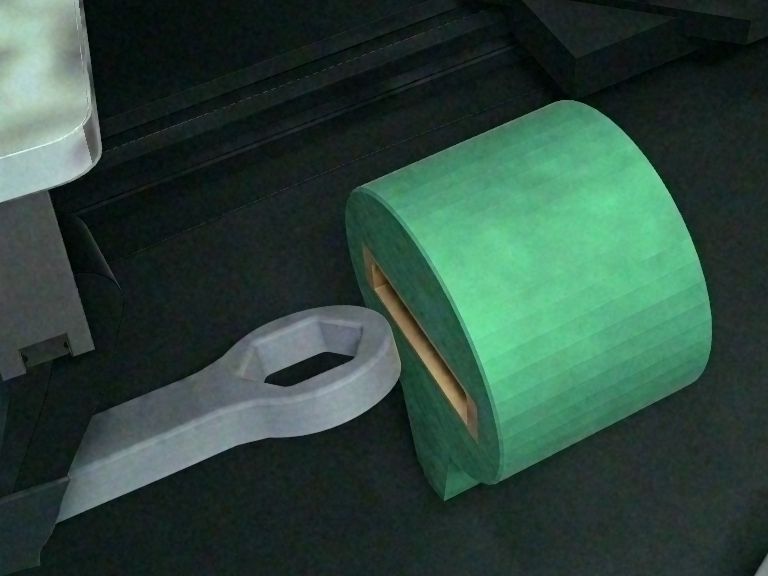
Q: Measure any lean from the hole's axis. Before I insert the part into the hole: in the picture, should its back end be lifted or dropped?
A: Dropped
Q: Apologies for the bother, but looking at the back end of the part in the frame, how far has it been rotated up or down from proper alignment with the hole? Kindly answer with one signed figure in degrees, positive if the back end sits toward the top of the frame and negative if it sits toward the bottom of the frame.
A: +2°
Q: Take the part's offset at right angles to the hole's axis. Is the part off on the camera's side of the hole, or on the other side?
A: the other side
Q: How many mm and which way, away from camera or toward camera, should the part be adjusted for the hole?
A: 3.0 mm toward the camera.
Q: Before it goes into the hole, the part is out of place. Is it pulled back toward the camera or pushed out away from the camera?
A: Pushed out
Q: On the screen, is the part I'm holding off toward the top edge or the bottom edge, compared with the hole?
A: top
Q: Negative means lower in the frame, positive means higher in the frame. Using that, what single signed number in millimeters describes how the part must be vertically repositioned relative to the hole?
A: -3.7 mm
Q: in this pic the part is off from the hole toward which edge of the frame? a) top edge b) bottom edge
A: a
